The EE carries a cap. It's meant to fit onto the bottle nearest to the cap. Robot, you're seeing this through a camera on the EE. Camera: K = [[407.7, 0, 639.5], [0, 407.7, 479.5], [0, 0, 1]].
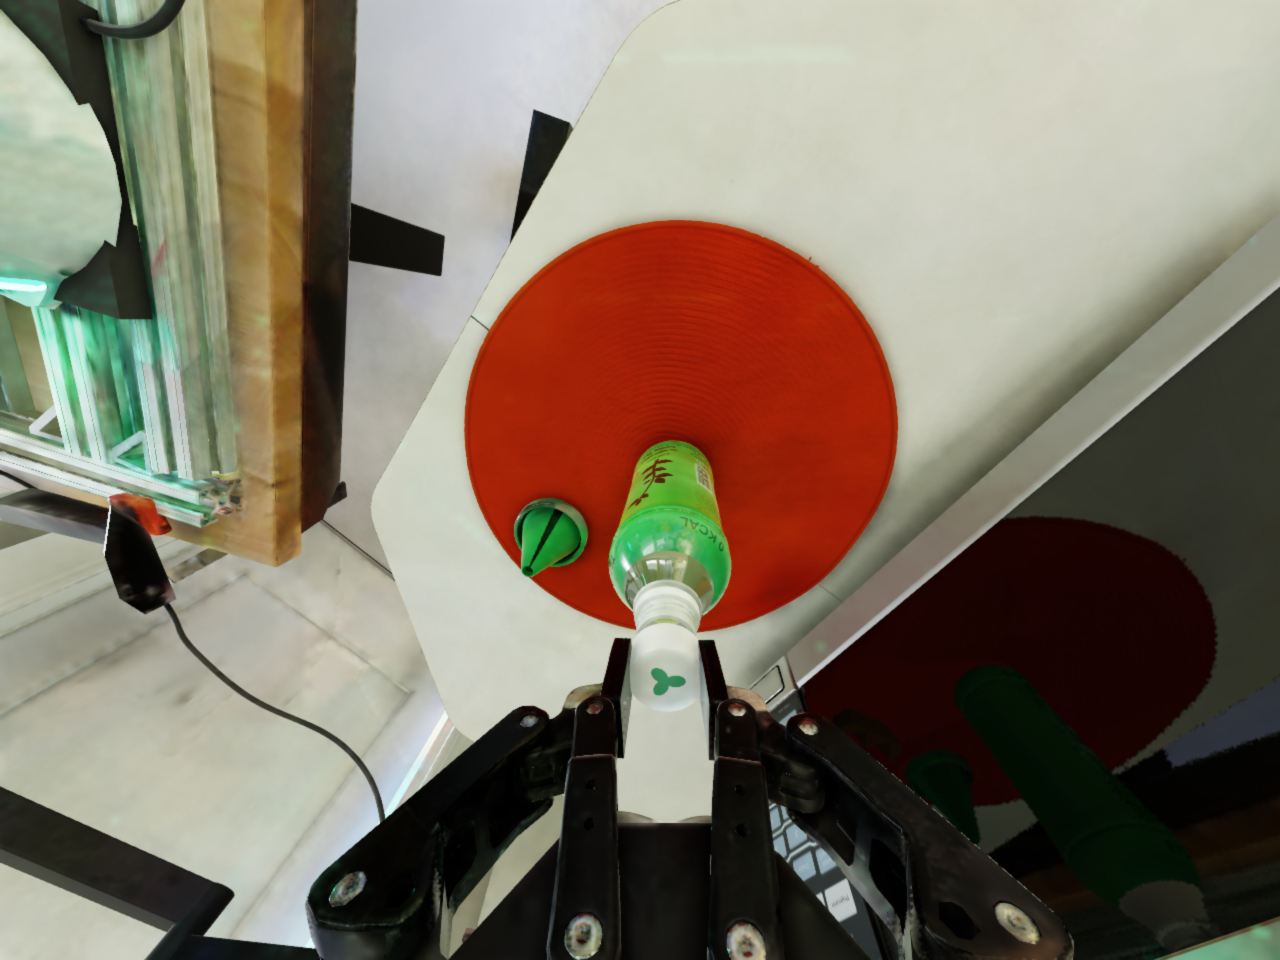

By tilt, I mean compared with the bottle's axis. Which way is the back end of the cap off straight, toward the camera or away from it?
Toward the camera, by 6°.
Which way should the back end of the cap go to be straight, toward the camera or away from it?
Away from the camera, by 6°.
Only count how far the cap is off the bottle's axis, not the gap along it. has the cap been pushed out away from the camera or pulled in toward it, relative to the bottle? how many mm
pushed out away from the camera, 3.6 mm
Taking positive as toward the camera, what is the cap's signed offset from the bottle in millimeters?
-3.6 mm
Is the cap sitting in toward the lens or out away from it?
out
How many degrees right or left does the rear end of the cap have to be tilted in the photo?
2° left.
